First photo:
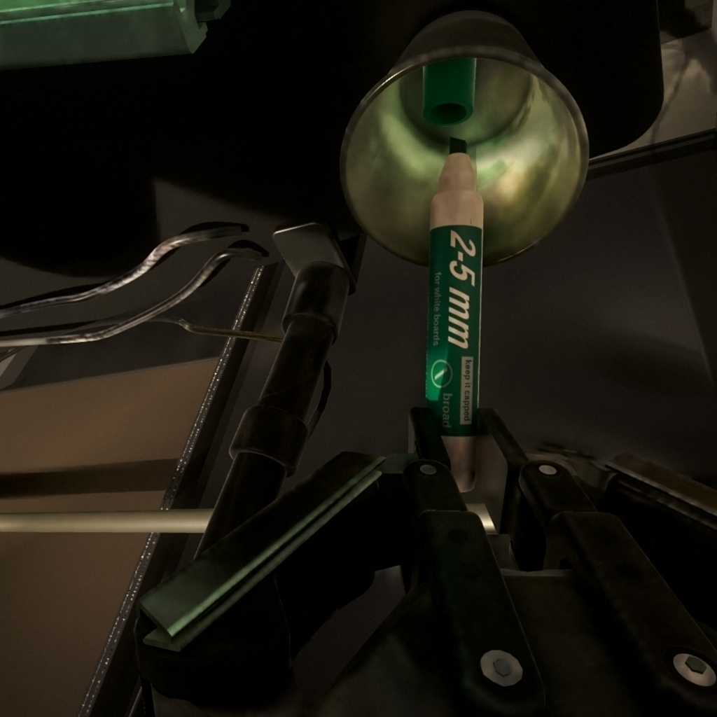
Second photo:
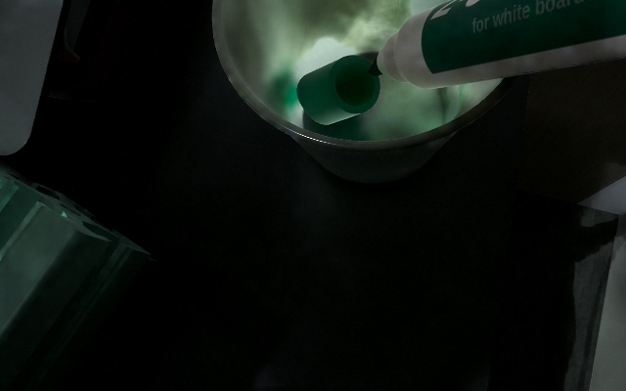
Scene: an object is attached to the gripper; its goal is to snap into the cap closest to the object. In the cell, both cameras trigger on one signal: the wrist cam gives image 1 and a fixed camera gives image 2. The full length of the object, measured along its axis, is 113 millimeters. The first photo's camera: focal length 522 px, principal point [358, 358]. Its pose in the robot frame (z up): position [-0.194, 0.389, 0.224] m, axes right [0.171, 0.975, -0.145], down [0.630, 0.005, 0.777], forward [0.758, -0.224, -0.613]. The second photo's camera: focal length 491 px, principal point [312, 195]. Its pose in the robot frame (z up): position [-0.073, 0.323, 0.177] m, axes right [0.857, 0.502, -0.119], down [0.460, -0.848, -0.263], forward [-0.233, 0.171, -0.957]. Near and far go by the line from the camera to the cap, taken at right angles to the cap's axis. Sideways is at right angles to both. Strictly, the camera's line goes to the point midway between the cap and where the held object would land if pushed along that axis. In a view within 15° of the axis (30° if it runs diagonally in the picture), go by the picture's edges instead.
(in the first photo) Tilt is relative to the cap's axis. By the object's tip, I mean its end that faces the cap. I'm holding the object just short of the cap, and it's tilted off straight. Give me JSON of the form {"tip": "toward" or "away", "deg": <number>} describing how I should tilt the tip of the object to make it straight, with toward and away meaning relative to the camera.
{"tip": "away", "deg": 3.6}
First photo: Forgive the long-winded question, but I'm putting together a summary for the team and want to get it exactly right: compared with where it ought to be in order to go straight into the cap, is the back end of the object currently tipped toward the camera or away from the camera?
Away
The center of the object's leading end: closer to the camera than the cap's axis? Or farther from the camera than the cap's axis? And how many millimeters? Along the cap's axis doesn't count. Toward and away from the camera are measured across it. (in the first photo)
Closer, 1.1 mm
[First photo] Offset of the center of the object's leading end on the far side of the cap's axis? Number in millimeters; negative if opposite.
-1.1
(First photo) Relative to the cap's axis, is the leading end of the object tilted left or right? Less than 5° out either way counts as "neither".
neither
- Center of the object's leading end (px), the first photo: [456, 137]
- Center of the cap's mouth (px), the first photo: [447, 113]
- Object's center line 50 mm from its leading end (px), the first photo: [452, 291]
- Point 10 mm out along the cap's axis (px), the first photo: [447, 143]
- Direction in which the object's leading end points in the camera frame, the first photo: [0.03, -1.00, 0.01]
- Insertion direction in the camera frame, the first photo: [0.02, -1.00, 0.08]
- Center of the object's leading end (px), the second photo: [373, 67]
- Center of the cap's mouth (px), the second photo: [355, 84]
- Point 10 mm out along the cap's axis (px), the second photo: [373, 78]
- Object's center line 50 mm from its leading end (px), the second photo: [529, 26]
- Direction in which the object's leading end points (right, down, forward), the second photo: [-0.42, -0.09, 0.90]
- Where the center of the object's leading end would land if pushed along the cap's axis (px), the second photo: [358, 73]
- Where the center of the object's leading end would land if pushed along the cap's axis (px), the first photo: [456, 111]
